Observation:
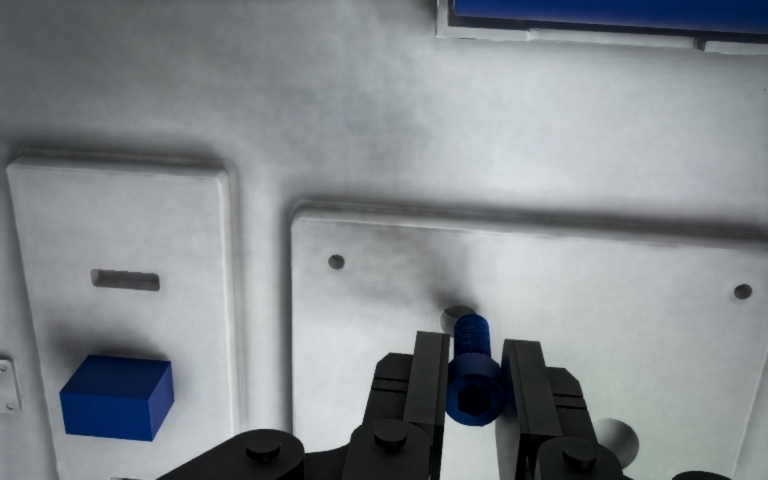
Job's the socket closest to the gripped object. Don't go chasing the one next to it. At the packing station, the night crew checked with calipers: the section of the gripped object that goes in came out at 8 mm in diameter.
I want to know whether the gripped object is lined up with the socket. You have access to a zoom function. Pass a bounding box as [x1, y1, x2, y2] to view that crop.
[390, 300, 540, 450]
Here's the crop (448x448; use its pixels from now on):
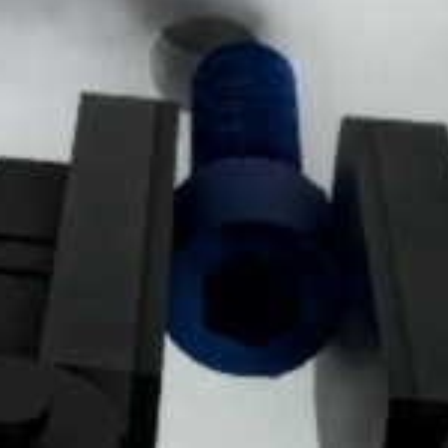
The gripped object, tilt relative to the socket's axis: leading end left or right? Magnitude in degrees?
0 degrees
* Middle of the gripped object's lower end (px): (243,86)
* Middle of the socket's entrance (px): (206,65)
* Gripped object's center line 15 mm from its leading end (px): (246,192)
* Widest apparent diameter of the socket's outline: 115 px
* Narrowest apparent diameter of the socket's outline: 97 px
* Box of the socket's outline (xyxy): [149, 16, 264, 114]
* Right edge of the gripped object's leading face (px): (296,87)
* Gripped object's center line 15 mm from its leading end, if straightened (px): (245,196)
